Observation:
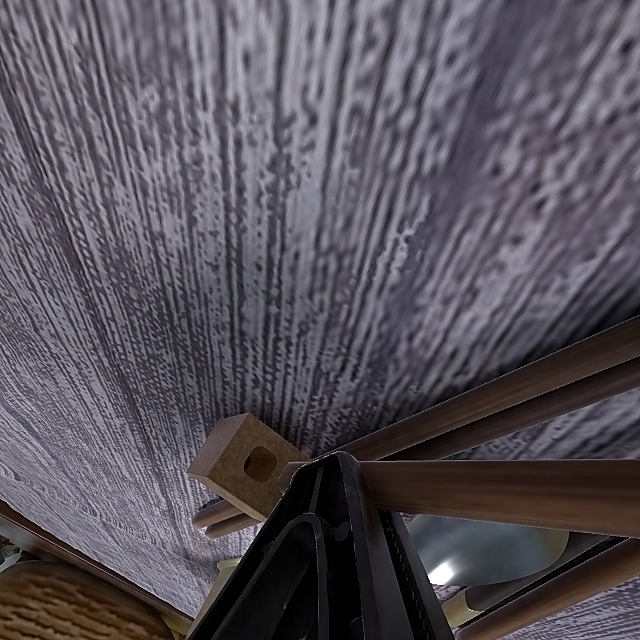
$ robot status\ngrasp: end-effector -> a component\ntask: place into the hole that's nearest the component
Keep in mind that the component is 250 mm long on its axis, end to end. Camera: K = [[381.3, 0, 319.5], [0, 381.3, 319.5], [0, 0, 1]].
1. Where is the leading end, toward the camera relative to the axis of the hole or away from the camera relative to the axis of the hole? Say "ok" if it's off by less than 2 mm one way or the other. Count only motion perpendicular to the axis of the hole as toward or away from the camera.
ok

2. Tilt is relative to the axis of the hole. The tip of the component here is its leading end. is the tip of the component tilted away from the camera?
no

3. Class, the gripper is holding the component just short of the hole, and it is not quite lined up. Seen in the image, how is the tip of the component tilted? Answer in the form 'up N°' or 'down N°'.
down 3°

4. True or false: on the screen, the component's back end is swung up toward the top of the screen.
True
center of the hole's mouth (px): [260, 464]
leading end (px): [290, 480]
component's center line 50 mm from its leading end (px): [511, 491]
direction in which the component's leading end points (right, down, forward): [-0.66, 0.27, 0.71]
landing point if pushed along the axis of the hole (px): [258, 475]
